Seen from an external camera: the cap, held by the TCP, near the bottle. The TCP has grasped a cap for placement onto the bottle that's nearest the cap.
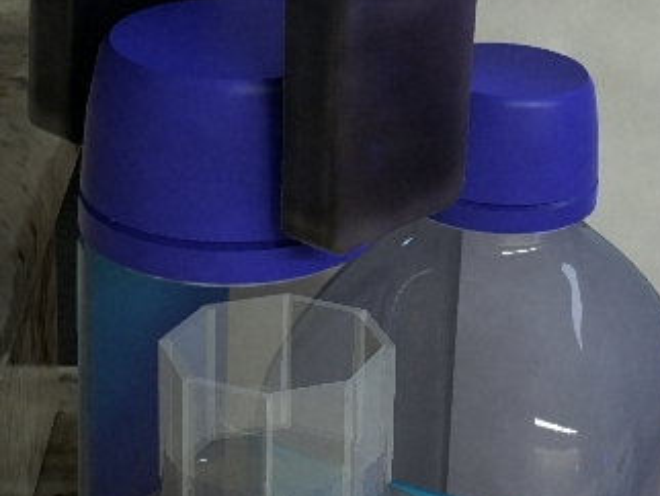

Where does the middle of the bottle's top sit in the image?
[277, 343]
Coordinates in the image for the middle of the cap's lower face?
[233, 226]
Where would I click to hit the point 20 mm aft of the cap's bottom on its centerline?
[234, 50]
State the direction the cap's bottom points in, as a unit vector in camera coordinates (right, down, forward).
[-0.08, 0.94, 0.34]
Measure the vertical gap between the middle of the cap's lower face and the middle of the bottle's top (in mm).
16.8 mm
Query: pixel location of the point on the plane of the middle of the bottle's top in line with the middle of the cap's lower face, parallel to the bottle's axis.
[231, 367]
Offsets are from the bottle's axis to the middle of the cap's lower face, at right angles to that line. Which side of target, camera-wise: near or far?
Near.
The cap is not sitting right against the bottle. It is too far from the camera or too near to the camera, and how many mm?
Too near to the camera, by 5.7 mm.
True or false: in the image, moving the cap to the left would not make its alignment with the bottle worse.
False
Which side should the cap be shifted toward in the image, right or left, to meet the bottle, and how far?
Right, 5.0 mm
